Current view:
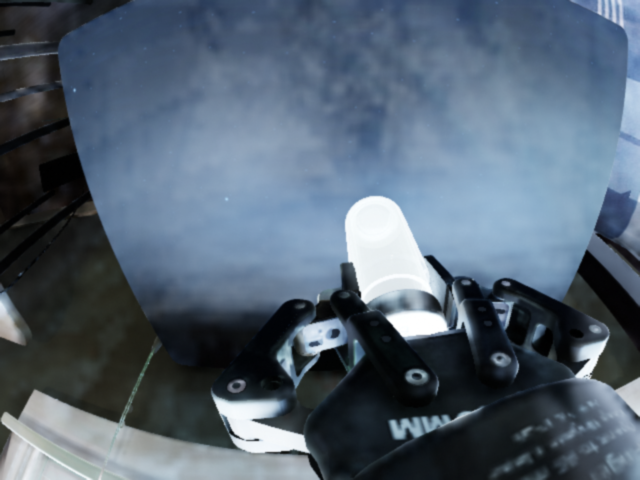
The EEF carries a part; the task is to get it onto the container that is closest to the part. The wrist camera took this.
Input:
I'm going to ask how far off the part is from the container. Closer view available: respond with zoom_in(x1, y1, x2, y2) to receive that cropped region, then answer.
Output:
zoom_in(320, 230, 450, 360)
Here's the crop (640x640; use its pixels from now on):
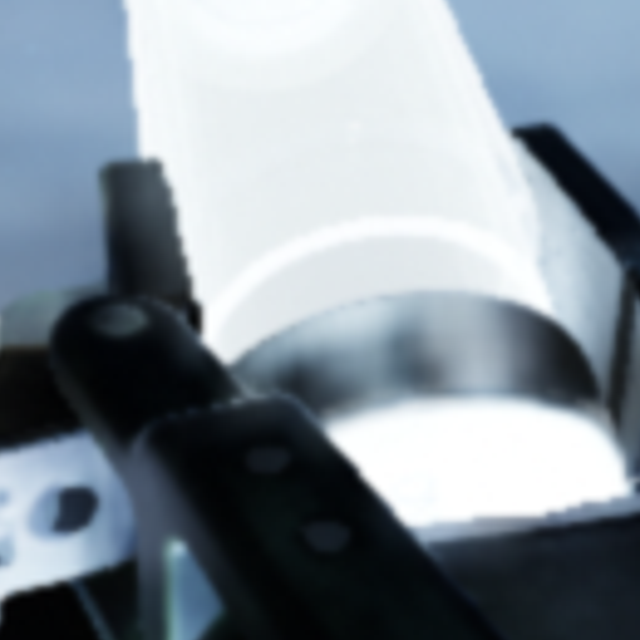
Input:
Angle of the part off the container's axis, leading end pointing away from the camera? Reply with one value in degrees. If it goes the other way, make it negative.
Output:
-6.0
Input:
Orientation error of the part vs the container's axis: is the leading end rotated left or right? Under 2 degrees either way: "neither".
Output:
neither
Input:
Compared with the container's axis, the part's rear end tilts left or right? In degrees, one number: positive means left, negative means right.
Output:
-0.6
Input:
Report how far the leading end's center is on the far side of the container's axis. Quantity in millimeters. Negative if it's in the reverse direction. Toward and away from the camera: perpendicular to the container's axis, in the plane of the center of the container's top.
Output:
6.5
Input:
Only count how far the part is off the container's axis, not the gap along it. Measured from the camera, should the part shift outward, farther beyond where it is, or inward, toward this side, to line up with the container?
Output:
Inward
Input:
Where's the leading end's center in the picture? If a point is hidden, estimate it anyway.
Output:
(386, 435)
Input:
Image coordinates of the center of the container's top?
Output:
(371, 364)
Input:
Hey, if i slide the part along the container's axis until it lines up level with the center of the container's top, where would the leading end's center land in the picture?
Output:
(379, 406)
